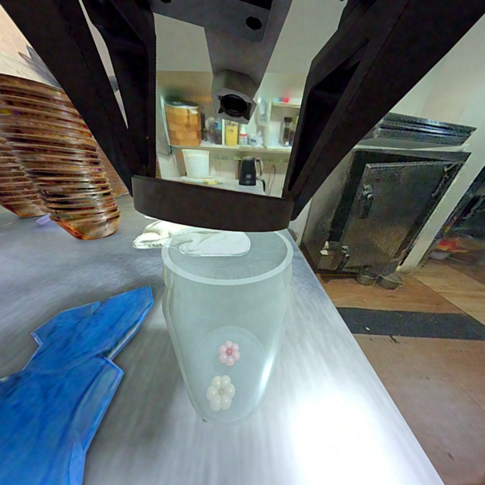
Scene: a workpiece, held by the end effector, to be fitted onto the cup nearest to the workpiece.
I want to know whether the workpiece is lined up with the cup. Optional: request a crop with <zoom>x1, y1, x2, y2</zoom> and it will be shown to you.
<zoom>90, 110, 330, 350</zoom>
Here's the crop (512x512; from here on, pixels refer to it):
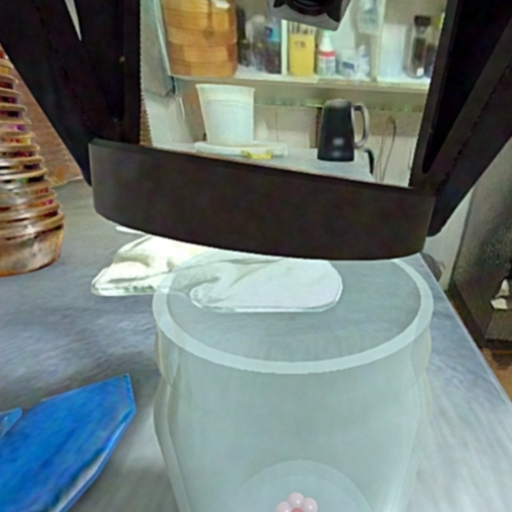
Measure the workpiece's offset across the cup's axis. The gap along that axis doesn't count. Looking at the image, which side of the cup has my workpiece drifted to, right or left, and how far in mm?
Left, 5.4 mm
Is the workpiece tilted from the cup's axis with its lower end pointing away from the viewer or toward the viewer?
toward
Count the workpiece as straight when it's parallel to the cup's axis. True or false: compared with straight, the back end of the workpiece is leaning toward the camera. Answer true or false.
false
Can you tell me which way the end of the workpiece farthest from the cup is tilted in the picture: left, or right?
Right
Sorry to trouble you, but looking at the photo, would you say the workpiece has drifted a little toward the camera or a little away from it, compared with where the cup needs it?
away
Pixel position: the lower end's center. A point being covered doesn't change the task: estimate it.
[274, 217]
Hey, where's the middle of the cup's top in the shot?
[298, 280]
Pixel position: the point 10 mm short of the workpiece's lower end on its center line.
[278, 174]
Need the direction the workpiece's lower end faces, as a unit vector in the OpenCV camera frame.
[-0.15, 0.93, 0.32]
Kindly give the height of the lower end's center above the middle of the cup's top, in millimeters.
11.3 mm
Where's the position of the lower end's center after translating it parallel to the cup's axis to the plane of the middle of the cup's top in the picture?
[275, 259]
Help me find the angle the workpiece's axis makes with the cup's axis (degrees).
11 degrees
